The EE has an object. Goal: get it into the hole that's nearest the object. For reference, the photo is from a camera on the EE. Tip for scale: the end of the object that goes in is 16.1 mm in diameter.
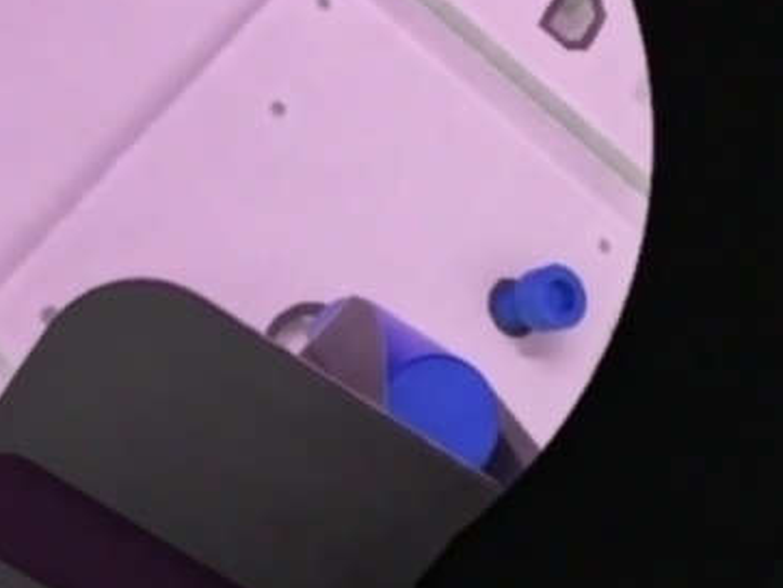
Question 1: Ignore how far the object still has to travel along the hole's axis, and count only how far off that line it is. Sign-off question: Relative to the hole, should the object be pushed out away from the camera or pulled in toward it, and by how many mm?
Out away from the camera, 1 mm
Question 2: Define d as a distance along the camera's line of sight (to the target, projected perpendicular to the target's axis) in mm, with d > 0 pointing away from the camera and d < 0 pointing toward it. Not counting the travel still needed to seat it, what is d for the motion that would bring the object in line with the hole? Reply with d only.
1
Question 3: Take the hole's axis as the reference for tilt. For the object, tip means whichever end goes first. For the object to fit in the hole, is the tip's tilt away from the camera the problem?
Yes
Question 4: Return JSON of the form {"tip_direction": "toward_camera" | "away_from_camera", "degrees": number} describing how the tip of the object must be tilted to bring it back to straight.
{"tip_direction": "toward_camera", "degrees": 14}
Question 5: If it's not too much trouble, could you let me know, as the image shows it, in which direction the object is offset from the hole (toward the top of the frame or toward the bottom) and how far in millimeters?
Toward the top of the frame, 1 mm
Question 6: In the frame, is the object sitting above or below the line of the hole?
Above
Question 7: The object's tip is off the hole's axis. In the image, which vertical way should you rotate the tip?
Down
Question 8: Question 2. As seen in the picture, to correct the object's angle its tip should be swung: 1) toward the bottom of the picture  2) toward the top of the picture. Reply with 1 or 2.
1
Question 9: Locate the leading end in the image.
(351, 343)
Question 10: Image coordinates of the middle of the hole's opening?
(311, 360)
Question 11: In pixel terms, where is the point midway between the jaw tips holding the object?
(385, 357)
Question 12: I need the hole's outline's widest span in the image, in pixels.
92 px
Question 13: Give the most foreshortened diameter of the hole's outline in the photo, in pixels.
81 px
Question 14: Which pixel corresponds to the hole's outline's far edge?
(350, 351)
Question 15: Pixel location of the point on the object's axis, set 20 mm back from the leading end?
(377, 369)
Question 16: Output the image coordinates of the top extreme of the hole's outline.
(302, 316)
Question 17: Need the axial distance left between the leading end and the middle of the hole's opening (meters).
0.023 m
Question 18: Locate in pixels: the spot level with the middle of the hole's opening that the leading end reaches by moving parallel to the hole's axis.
(305, 354)
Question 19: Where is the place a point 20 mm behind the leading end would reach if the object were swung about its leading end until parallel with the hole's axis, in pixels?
(401, 331)
